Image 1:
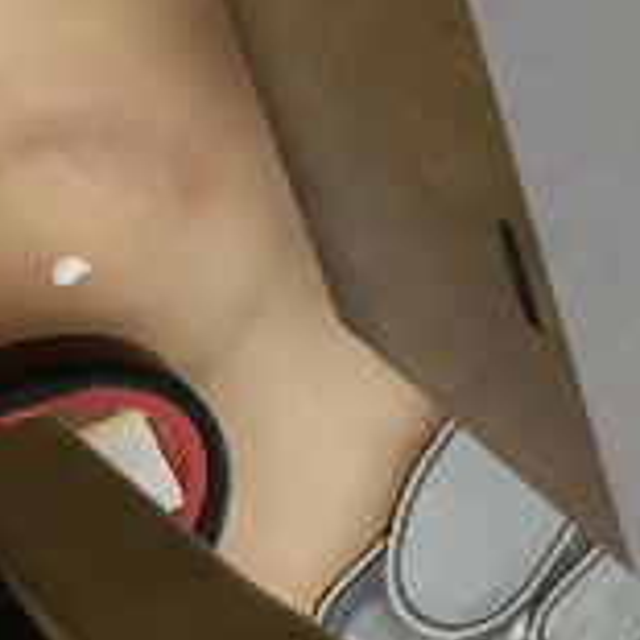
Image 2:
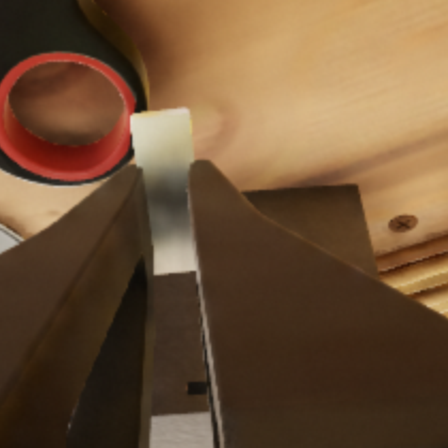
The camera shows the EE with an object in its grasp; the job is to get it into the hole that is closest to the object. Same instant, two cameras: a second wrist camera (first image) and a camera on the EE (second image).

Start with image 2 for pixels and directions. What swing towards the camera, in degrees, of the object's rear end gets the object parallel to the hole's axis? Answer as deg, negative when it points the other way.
+13.5
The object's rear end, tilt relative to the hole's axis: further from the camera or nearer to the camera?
Further
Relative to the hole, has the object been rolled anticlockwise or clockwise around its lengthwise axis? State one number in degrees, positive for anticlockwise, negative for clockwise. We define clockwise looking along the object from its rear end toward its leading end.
-0.8
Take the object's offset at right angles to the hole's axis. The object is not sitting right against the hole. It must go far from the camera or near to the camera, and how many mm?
Near to the camera, by 8 mm.
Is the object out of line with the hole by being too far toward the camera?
No
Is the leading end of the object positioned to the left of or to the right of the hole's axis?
Left
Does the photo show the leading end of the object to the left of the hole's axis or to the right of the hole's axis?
Left
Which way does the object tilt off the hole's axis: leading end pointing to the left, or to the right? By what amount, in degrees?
Right, 1.3 degrees
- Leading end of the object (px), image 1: (163, 455)
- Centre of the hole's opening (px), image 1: (518, 274)
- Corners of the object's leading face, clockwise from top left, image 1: (140, 404), (182, 492), (186, 505), (143, 416)
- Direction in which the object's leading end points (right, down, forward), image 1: [0.92, -0.39, -0.05]
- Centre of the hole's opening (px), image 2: (213, 387)
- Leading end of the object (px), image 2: (178, 270)
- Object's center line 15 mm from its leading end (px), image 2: (169, 196)
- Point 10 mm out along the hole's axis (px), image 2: (211, 361)
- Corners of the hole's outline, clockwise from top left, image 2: (186, 382), (238, 378), (240, 391), (187, 395)
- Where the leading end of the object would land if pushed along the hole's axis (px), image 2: (187, 348)
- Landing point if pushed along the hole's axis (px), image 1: (476, 282)
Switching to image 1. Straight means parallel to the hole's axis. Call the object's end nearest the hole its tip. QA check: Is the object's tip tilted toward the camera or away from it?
The tip is tilted 12.0° toward the camera.
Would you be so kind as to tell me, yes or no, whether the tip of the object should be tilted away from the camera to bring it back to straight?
Yes
